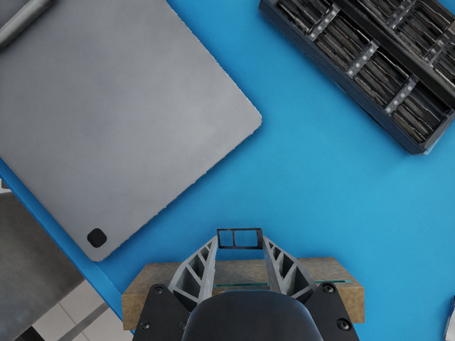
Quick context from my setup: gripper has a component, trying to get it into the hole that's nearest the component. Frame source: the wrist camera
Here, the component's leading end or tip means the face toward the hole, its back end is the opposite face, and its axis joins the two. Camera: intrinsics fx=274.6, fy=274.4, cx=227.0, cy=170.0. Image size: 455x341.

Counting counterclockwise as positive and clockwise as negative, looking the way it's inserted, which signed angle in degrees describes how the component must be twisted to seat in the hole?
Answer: 10°

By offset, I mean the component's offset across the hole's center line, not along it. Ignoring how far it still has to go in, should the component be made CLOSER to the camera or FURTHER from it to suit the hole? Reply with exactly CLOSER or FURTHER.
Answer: CLOSER

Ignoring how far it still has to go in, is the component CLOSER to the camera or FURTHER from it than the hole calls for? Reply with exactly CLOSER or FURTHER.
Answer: FURTHER

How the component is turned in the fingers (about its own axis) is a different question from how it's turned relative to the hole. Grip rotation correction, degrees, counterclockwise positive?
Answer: +9°

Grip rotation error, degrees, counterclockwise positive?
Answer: -9°

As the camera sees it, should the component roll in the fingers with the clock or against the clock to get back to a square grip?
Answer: against the clock
